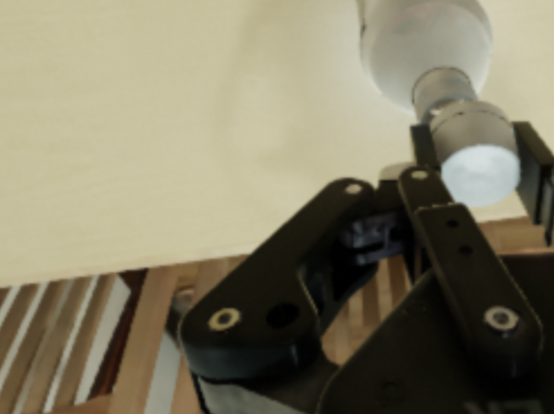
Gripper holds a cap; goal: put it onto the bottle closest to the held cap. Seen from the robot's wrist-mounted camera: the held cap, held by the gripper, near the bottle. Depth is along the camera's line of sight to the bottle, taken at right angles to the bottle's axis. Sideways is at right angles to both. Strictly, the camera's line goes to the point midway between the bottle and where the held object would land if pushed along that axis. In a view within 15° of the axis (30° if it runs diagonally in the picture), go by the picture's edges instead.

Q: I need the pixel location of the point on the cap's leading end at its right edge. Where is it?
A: (511, 123)

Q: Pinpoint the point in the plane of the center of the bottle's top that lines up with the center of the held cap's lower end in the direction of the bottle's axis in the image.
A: (461, 118)

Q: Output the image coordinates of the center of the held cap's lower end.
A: (468, 136)

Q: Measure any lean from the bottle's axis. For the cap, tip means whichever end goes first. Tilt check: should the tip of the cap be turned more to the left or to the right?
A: left

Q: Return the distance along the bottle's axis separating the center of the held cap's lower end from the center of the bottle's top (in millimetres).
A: 11.8 mm

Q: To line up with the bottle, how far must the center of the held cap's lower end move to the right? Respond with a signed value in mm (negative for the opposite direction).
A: -4.1

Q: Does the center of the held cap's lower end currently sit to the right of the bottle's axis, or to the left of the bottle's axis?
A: Right

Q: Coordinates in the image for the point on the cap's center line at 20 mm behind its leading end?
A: (477, 171)

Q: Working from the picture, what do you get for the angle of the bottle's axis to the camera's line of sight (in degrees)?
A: 38°

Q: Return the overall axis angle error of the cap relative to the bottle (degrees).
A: 4°
